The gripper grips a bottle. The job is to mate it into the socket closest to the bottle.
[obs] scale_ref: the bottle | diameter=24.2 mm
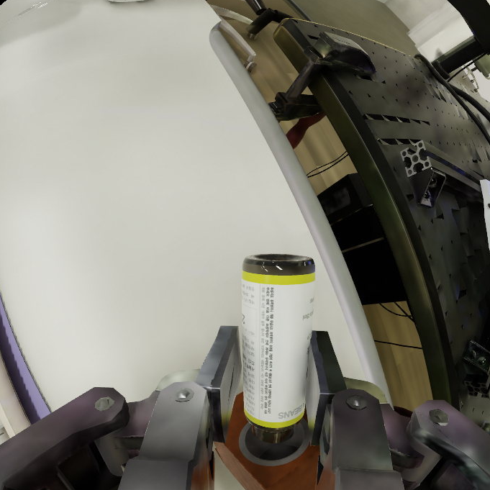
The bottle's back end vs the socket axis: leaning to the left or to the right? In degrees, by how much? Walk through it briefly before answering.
Leading end at (273, 428)
50 mm back along its center line: (277, 315)
If it were straight, that would be at (247, 325)
The difference has a component of 31.9 px to the right
At about 3.01 px/mm, that's 31.9 / 3.01 = 10.6 mm
Its back end leans asin(10.6 / 50) = 12° that way, so its leading end points to the left
Final answer: 12° right
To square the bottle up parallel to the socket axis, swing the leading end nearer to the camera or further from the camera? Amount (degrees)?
6° further
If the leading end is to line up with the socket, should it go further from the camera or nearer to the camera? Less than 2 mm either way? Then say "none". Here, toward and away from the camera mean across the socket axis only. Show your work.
Leading end at (273, 428), socket at (274, 436)
Gap along the axis ≈ 5.4 mm
Pushed straight in, it lands at (275, 436)
Its miss has a component of 0.5 px nearer to the camera
Scale that way ≈ 1.71 px/mm
Offset = 0.5 / 1.71 = 0.3 mm
Final answer: none
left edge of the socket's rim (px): (245, 442)
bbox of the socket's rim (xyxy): [244, 414, 304, 460]
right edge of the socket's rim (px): (303, 428)
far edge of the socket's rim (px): (269, 415)
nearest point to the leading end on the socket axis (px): (272, 428)
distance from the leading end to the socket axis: 0.5 mm
